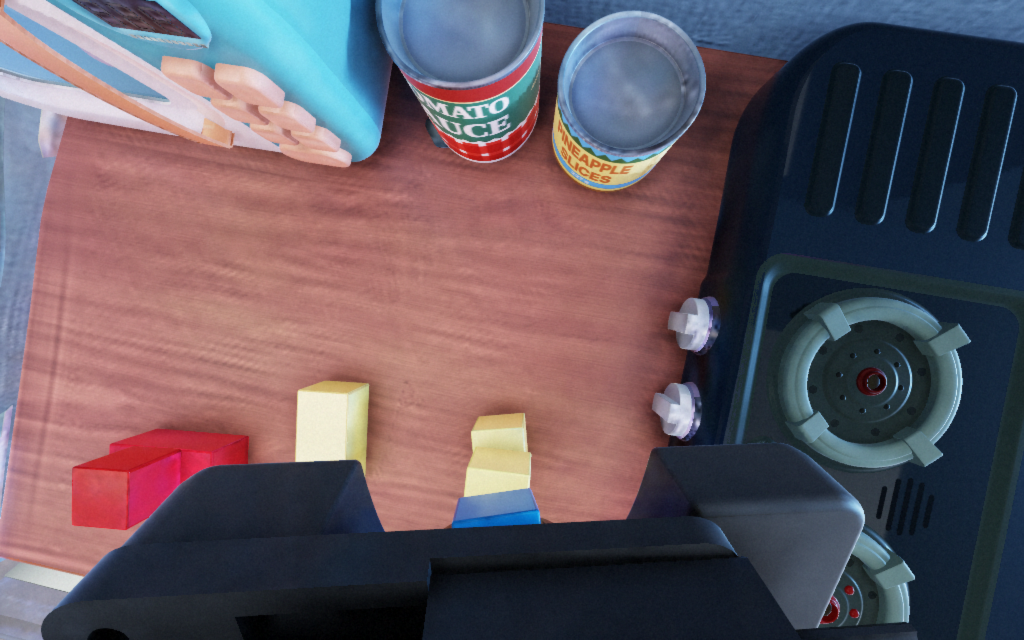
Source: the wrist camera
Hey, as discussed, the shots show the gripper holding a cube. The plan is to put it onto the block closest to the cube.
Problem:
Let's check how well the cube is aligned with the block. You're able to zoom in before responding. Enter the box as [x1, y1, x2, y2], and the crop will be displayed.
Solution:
[390, 430, 600, 640]
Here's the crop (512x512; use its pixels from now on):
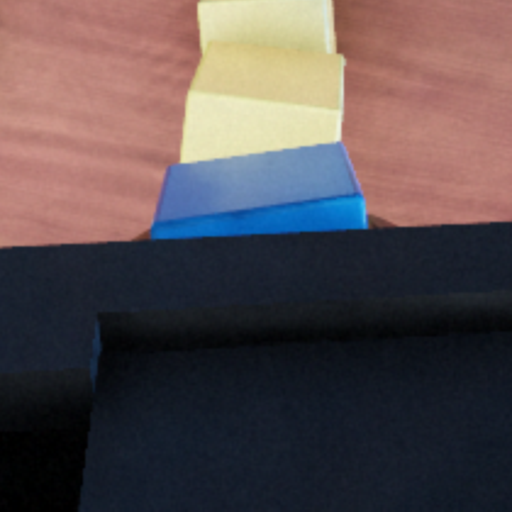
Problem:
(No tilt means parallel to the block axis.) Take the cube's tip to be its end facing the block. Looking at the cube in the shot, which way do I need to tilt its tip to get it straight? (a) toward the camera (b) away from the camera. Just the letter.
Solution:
a
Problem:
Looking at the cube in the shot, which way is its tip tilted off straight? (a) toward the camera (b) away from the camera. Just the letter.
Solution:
b
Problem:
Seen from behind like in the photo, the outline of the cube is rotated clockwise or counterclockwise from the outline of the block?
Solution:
counterclockwise
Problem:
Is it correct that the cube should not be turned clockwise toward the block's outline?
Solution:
No
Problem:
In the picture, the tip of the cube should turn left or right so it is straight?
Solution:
right
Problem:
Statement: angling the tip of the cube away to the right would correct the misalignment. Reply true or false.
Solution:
true
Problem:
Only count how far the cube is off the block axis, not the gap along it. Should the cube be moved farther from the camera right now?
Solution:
Yes
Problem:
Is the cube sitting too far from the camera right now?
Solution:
No
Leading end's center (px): (265, 244)
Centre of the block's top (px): (257, 174)
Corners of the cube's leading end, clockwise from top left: (164, 164), (344, 138), (366, 325), (182, 354)
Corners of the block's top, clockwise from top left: (183, 90), (344, 107), (330, 258), (171, 239)
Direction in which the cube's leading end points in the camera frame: [-0.06, 0.17, 0.98]
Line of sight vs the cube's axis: 18 deg
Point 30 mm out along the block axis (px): (240, 265)
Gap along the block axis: 29 mm
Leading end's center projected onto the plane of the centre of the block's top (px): (277, 158)
